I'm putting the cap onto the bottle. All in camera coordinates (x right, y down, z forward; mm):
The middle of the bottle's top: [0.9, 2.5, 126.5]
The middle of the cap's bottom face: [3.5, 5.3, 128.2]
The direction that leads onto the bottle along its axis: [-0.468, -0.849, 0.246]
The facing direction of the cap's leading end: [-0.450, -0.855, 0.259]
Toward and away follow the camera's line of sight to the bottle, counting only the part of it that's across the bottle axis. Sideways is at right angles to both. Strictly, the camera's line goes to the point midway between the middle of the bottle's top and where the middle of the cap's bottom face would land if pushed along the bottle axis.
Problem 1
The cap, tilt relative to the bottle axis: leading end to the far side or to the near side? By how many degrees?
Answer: 1° to the far side
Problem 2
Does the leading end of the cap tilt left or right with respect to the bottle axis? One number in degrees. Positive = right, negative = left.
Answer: 1
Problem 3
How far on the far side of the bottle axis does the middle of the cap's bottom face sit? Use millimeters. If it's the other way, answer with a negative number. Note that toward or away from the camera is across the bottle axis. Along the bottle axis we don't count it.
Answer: 2.6
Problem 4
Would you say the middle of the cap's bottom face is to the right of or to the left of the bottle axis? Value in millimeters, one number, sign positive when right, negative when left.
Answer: 0.9
